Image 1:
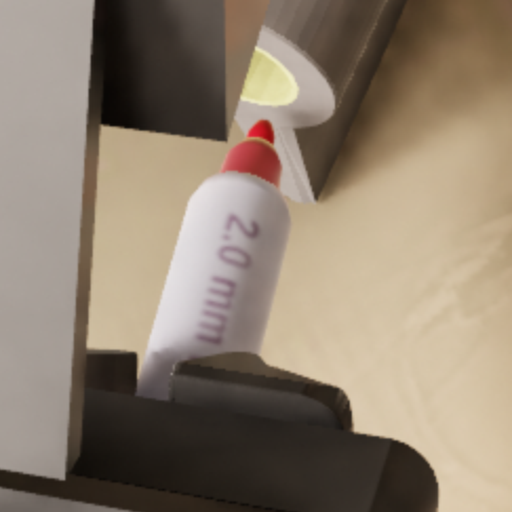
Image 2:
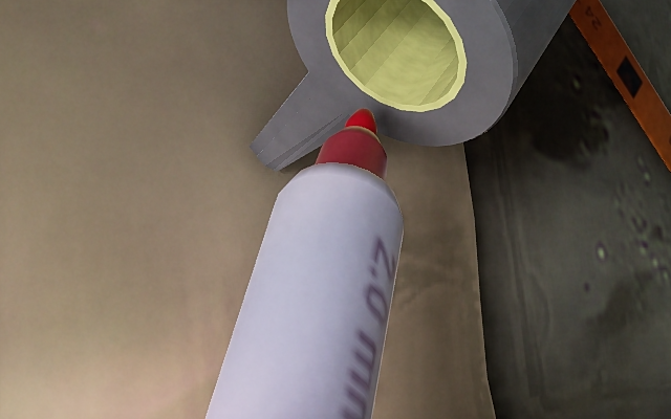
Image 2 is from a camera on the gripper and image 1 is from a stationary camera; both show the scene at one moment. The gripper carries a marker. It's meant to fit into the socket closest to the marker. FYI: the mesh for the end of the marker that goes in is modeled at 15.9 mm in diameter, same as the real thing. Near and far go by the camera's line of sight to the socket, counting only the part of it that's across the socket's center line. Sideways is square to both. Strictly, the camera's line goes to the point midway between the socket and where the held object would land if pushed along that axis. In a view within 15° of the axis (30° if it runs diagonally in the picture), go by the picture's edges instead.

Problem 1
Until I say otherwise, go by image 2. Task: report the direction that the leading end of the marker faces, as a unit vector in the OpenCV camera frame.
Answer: [0.19, -0.74, 0.65]

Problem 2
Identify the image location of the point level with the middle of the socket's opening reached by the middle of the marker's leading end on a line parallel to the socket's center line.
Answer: (376, 98)

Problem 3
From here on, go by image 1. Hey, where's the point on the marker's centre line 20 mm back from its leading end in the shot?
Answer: (239, 217)

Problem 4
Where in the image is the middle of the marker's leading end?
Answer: (264, 122)

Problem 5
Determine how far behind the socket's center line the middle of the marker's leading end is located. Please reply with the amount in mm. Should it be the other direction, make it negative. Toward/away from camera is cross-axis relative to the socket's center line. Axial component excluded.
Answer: 6.7

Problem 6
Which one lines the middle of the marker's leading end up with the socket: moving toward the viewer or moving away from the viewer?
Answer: Toward

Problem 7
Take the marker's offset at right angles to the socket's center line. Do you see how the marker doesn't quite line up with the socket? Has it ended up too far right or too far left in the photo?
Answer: It's ended up too far right.

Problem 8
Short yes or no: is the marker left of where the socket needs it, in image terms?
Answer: No

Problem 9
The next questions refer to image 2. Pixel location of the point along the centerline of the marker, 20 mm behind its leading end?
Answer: (338, 221)

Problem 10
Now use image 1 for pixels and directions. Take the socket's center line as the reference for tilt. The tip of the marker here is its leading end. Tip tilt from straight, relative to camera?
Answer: 18° away from the camera.

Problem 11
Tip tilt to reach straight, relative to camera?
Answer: 18° toward the camera.

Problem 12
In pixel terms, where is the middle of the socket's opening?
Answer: (237, 68)

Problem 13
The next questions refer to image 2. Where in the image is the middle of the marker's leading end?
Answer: (364, 113)

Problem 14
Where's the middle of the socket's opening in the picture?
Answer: (393, 48)

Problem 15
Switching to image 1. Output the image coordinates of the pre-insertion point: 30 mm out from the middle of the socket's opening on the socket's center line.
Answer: (158, 230)

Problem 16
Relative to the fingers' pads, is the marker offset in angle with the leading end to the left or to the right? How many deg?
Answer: 0°

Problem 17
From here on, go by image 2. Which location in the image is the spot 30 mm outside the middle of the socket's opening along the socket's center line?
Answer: (265, 201)

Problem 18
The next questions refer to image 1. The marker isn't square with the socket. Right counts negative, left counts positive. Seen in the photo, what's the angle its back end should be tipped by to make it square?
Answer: 7°

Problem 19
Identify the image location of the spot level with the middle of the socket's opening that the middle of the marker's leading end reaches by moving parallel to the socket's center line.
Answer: (273, 105)

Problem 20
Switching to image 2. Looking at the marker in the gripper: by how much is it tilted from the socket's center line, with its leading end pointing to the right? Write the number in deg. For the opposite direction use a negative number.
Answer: -16
